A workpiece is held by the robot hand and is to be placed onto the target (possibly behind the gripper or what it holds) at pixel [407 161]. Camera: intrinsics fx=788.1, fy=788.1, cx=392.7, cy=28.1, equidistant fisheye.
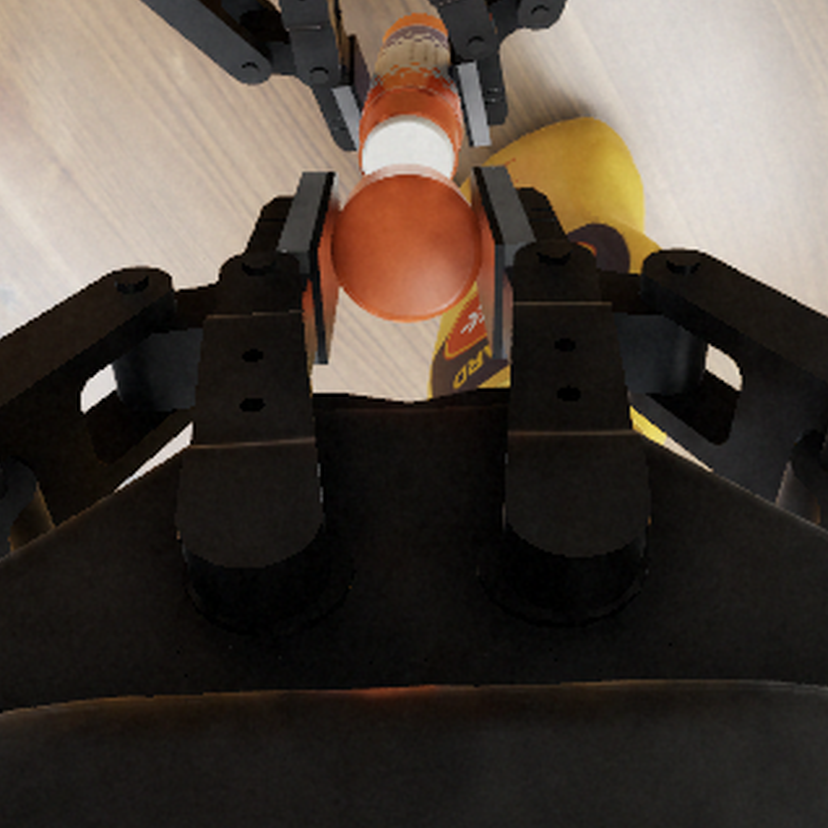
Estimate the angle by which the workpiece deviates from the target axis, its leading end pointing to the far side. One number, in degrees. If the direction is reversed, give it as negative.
20
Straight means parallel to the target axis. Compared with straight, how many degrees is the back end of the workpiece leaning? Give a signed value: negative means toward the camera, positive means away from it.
-20°
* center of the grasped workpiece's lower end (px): (405, 228)
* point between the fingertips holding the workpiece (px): (406, 227)
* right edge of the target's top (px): (453, 167)
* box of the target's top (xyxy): [361, 119, 453, 202]
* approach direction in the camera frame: [0.07, -0.26, 0.96]
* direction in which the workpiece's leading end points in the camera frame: [0.01, 0.09, 1.00]
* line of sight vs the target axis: 25 degrees
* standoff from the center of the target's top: 33.0 mm
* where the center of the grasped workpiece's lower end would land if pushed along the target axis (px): (413, 162)
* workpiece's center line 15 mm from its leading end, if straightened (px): (401, 267)
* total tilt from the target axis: 20 degrees
